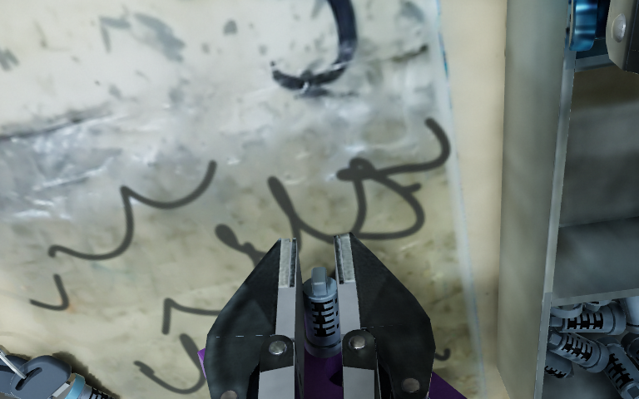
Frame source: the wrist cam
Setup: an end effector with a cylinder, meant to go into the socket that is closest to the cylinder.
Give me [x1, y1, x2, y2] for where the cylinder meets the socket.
[260, 239, 420, 399]
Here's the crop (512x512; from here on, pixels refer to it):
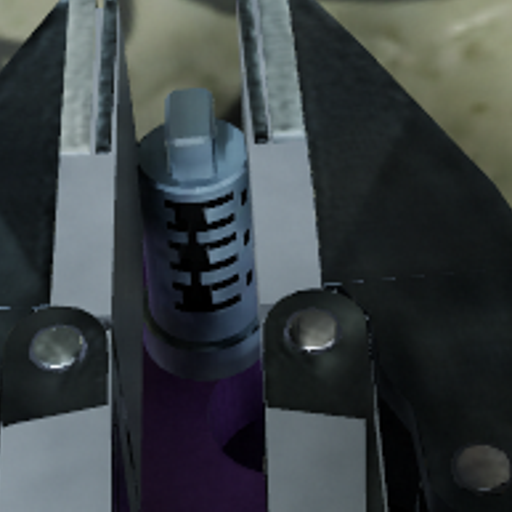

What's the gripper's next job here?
Shift the cylinder 7.6 mm to the right and 4.7 mm nearer to the camera. Then push it straight in.
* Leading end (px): (207, 332)
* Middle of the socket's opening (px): (283, 409)
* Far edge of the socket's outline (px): (276, 351)
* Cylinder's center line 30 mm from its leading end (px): (190, 120)
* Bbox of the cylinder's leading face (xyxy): [143, 284, 272, 383]
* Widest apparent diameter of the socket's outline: 154 px
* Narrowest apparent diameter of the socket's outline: 124 px
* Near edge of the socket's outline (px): (292, 474)
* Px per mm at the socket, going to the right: 8.9
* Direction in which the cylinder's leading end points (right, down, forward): [0.07, 0.88, 0.48]
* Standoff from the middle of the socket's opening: 8.2 mm
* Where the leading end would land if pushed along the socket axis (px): (214, 384)
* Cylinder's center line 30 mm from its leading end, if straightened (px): (182, 119)
